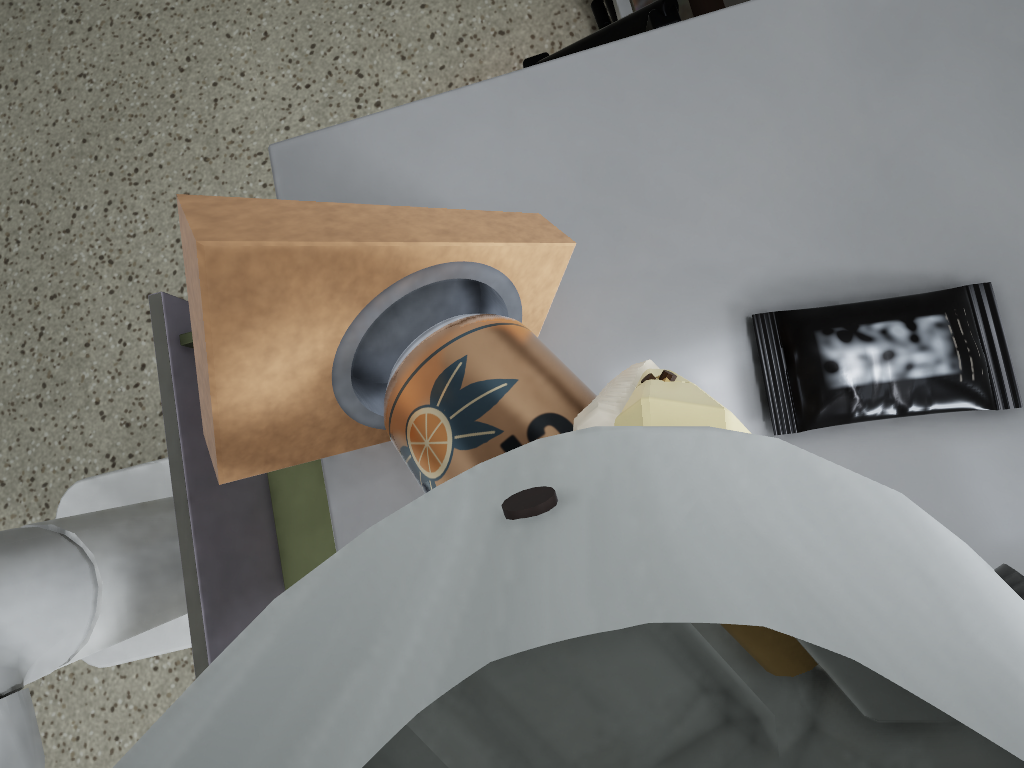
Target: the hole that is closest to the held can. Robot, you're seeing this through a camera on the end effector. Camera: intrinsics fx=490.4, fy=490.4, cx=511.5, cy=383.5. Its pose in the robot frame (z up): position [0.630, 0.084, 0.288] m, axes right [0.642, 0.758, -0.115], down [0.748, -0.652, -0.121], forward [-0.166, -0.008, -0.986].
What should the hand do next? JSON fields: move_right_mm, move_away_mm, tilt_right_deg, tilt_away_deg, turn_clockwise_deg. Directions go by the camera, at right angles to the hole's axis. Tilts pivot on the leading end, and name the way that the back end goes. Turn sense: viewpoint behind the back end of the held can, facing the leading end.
{"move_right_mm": -0.5, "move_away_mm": -4.1, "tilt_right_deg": -1, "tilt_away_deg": -1, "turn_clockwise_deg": 0}
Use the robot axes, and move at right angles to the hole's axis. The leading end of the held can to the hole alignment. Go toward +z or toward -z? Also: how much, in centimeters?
0.38 cm +z
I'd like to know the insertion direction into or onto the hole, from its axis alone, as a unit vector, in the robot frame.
[-0.92, 0.00, -0.38]
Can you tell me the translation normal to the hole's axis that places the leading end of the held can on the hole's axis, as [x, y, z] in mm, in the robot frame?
[-1.6, 0.0, 3.8]
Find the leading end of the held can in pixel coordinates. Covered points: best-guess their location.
[449, 369]
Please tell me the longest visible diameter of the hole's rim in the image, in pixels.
176
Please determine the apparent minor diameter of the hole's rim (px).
115
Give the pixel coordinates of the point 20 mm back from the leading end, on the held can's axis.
[477, 403]
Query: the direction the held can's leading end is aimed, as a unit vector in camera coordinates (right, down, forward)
[-0.57, -0.64, 0.52]
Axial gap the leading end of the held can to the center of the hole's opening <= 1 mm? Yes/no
no
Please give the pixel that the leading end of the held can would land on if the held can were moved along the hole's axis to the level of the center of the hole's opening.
[441, 359]
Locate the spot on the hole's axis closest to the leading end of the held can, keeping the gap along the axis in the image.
[444, 365]
